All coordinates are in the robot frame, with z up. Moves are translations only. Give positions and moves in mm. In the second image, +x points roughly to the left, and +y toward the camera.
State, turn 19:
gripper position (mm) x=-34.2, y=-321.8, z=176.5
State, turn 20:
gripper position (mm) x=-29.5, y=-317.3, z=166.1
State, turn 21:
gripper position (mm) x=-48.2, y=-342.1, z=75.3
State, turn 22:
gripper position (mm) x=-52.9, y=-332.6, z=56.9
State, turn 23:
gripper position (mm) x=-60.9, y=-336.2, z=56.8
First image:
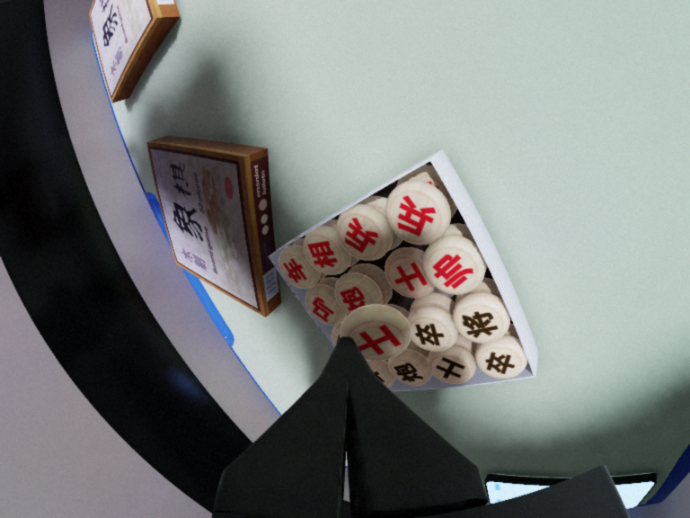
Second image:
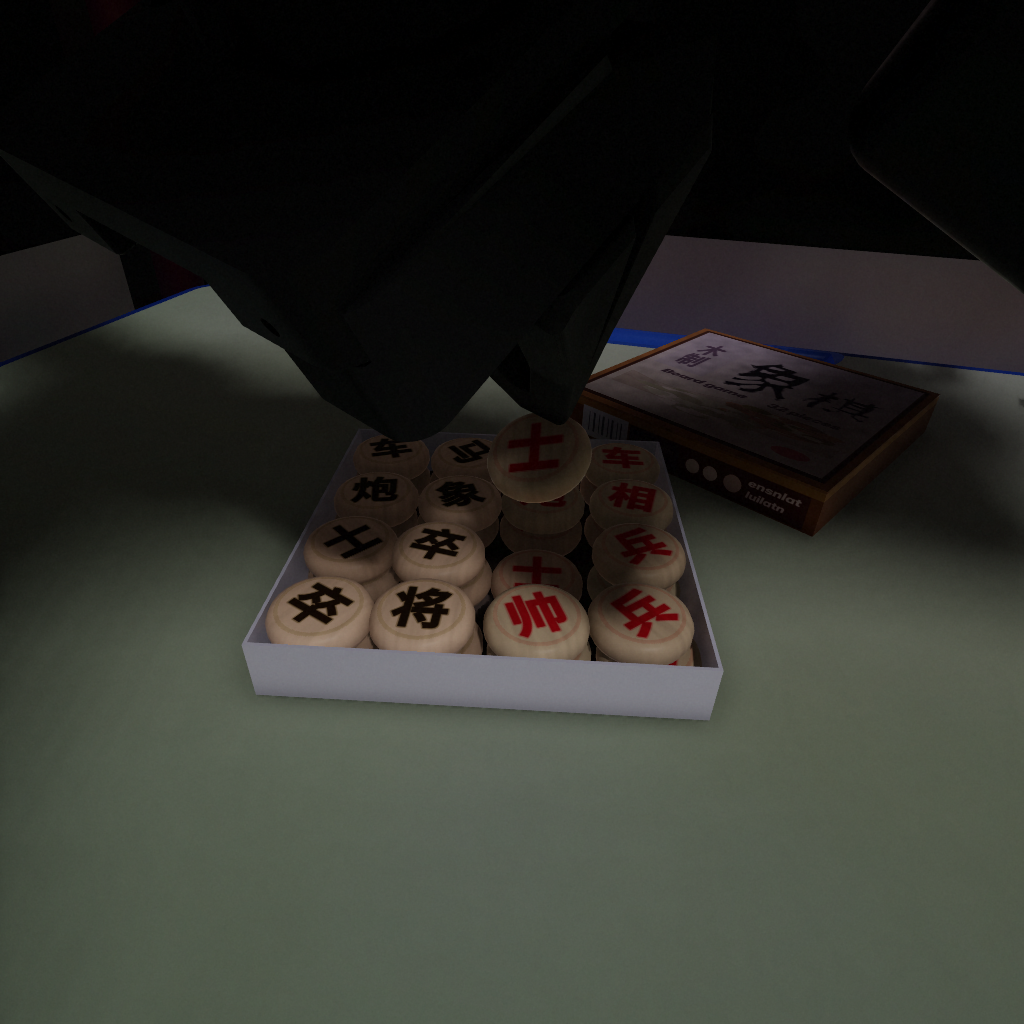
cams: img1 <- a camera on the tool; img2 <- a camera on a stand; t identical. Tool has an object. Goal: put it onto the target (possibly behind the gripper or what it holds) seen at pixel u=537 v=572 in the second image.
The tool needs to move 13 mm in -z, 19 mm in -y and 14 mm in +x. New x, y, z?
x=-46.9, y=-355.2, z=43.8

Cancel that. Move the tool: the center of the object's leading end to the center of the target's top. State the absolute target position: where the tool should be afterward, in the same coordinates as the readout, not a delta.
x=-61.1, y=-336.0, z=21.5
